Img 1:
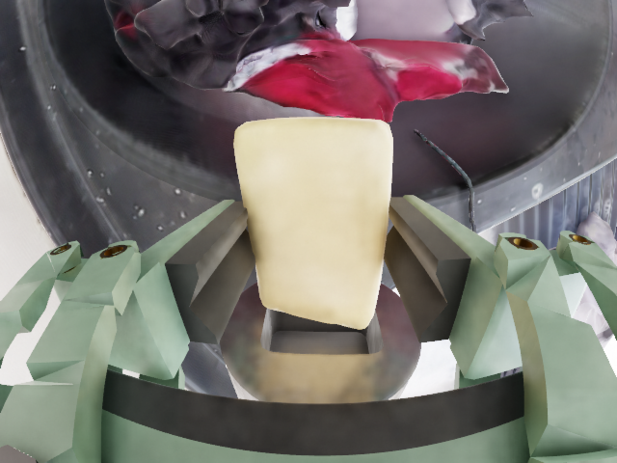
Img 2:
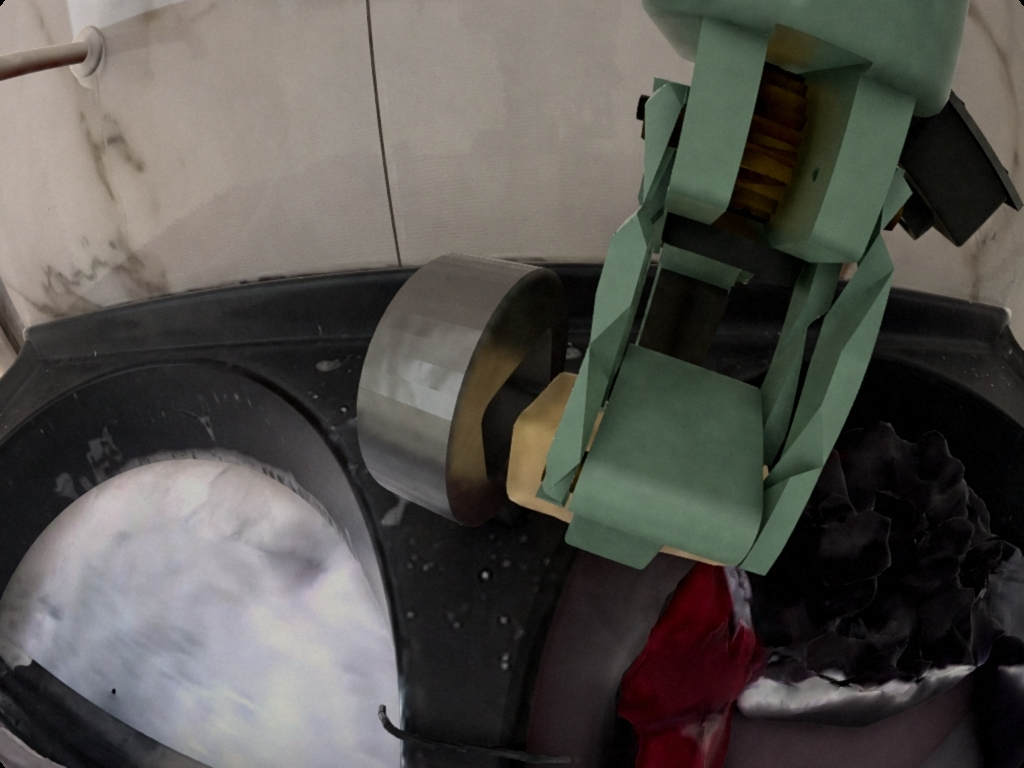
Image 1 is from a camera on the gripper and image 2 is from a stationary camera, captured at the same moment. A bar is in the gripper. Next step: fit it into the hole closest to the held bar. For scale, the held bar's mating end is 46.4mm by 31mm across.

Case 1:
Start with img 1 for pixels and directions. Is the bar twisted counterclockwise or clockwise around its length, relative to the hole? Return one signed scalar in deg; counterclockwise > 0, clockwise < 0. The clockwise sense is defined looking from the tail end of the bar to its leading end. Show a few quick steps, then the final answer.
Across its leading end, its midline runs from (276, 290) to (372, 309)
Matched to the hole, that would run from (272, 300) to (371, 298)
So it's rolled about 19° clockwise
=> -19

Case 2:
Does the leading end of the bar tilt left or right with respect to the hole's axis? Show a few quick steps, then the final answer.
Leading end at (322, 300)
50 mm back along its center line: (320, 185)
If it were straight, that would be at (328, 185)
The difference has a component of 7.9 px left
At about 3.0 px/mm, that's 7.9 / 3.0 = 2.6 mm
Its tail end leans asin(2.6 / 50) = 3° that way, so its leading end points right
=> Right

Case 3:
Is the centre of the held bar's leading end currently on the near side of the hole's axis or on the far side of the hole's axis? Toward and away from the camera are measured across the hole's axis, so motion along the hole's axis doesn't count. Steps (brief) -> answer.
Img 1: leading end at (322, 300), hole at (321, 323)
Img 2: leading end at (532, 428), hole at (521, 402)
Let g be the gap along the axis, d the offset away from img 1's camera, and s the offset to the right in img 1
s ≈ -0.4 mm
In img 1 it looks 9.9 mm out along the axis: 0.69 g + 0.73 d = 9.9
In img 2 it looks 6.0 mm out along the axis: 0.95 g + 0.22 d - 0.24 s = 6.0
Solving: g = 3.9 mm, d = 9.8 mm
=> Far side
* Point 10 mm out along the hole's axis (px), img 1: (323, 305)
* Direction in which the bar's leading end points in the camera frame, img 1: [0.04, 0.89, 0.45]
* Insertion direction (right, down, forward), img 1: [-0.01, 0.89, 0.45]
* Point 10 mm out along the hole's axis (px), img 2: (551, 411)
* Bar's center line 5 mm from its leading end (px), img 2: (547, 433)
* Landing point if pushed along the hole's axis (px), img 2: (521, 424)
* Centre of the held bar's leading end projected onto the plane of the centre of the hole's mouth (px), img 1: (321, 307)
